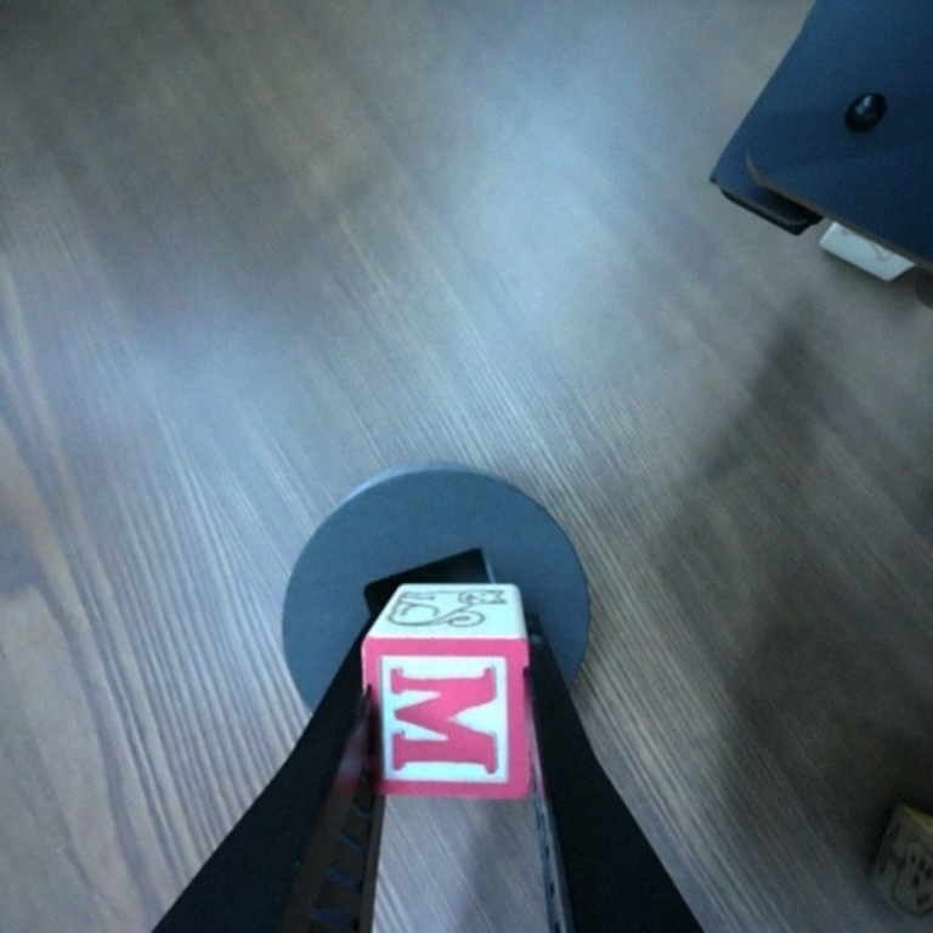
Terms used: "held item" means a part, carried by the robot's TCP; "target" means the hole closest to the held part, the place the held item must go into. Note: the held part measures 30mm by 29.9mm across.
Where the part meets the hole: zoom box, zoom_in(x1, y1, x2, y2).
zoom_in(280, 450, 600, 770)
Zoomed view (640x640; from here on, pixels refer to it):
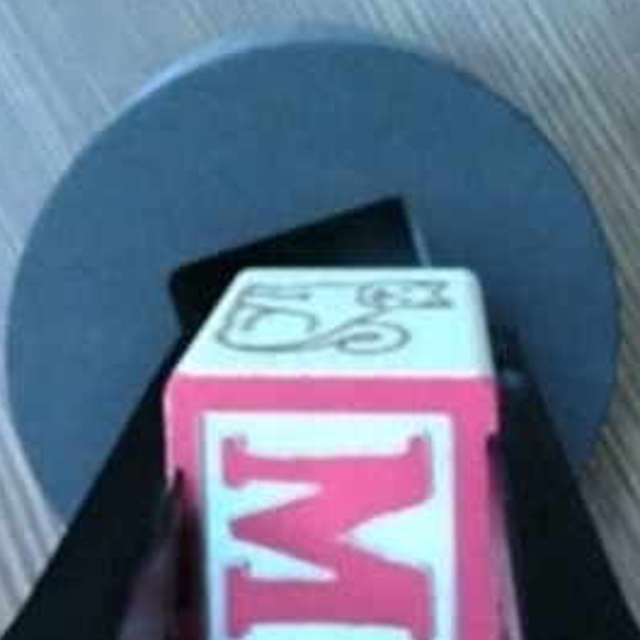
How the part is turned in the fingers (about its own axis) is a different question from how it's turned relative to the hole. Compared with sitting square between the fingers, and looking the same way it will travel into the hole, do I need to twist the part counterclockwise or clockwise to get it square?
counterclockwise
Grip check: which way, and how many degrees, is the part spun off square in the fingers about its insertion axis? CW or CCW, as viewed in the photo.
CW 2°
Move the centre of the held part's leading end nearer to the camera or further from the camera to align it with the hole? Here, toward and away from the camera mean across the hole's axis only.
further
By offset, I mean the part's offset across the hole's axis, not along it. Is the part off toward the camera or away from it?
toward
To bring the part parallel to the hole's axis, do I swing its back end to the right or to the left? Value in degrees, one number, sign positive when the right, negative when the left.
10
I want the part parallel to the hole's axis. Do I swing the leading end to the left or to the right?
left
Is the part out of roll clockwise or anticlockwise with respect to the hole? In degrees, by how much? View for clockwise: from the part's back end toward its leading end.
16 deg clockwise
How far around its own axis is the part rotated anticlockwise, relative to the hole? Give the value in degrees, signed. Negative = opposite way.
-16
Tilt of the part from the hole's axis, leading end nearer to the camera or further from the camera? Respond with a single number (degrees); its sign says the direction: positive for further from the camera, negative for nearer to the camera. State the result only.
3
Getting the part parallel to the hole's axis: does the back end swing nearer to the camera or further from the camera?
further
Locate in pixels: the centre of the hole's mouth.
(323, 348)
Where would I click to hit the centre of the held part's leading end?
(358, 388)
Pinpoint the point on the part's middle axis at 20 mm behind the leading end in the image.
(343, 474)
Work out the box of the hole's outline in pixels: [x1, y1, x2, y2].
[161, 190, 477, 504]
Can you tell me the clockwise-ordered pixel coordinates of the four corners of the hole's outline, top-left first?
(161, 272), (407, 190), (477, 420), (240, 504)
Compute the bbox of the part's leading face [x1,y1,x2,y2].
[234, 268, 483, 509]
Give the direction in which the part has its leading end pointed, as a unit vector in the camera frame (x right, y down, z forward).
[0.06, -0.05, 1.00]
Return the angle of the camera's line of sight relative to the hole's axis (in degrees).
23
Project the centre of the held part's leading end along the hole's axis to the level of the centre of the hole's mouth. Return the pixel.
(347, 334)
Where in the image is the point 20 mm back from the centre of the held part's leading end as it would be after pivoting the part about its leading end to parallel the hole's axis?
(377, 479)
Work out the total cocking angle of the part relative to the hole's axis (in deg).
10
